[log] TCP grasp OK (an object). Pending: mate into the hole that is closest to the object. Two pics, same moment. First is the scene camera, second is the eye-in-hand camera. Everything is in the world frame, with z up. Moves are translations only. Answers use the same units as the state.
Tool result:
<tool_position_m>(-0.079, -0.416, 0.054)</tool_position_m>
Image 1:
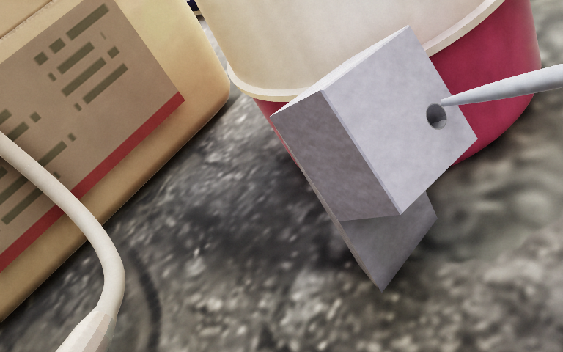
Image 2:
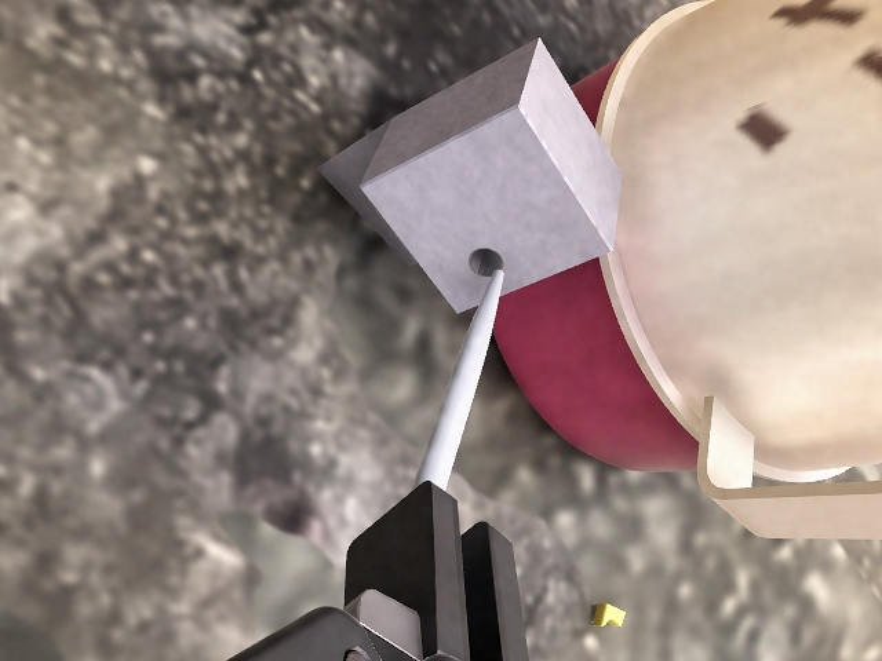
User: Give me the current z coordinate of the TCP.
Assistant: 0.054 m
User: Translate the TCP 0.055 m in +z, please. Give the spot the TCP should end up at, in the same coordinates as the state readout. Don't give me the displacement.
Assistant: (-0.079, -0.416, 0.109)
